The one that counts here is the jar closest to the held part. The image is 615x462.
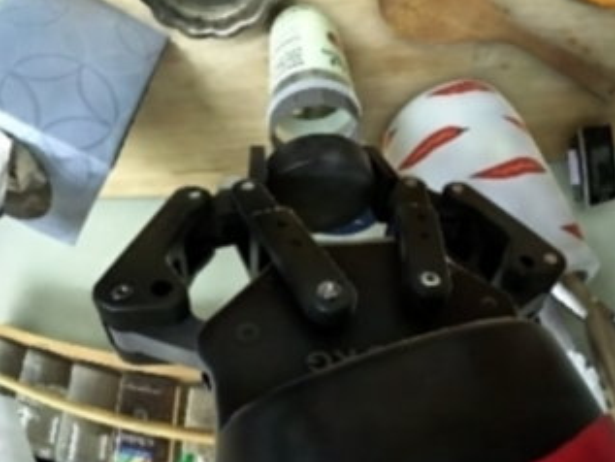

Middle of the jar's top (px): x=316, y=139
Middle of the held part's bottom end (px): x=315, y=176
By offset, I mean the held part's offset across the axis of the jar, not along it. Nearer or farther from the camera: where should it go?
nearer
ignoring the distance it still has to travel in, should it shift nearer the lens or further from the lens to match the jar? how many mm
nearer the lens, 8.8 mm
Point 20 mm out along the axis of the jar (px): x=320, y=172
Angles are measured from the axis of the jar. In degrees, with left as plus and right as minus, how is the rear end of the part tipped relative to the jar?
-4°
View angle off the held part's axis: 47 deg
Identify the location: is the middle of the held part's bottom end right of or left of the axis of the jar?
Left
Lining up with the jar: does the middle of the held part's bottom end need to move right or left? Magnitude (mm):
Right, 2.2 mm
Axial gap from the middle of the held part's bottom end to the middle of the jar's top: 14.8 mm
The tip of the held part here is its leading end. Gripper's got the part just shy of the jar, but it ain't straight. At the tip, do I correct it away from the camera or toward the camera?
Toward
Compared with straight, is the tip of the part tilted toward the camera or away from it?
The tip is tilted 4° away from the camera.
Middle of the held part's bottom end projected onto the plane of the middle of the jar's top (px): x=313, y=152
